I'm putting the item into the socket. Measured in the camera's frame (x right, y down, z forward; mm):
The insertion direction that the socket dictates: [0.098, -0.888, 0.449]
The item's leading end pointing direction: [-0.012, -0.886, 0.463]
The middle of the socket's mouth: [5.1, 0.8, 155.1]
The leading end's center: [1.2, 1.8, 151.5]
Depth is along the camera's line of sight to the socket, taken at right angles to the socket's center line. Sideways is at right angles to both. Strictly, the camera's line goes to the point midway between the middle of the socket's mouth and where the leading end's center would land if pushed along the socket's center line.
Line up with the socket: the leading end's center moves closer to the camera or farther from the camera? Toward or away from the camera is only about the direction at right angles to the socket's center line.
farther

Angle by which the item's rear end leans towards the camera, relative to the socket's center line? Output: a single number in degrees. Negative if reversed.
+1

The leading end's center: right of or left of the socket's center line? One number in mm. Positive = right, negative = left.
-4

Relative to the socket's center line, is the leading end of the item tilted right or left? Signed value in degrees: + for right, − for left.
-6
